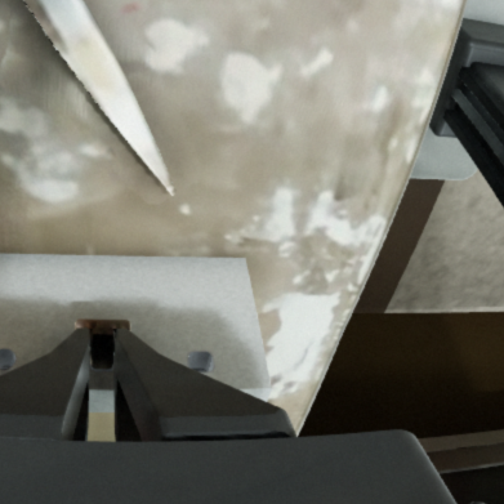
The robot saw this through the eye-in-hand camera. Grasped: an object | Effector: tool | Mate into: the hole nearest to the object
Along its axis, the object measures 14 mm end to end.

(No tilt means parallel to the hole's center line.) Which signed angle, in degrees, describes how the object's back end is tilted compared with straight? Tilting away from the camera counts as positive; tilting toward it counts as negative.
+7°
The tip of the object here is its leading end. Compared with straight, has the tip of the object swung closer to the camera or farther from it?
closer
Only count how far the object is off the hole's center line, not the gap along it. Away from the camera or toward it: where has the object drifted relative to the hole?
Toward it
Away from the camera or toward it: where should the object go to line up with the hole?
Away from it
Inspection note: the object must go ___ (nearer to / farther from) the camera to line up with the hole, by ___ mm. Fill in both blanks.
Farther from, 5.0 mm
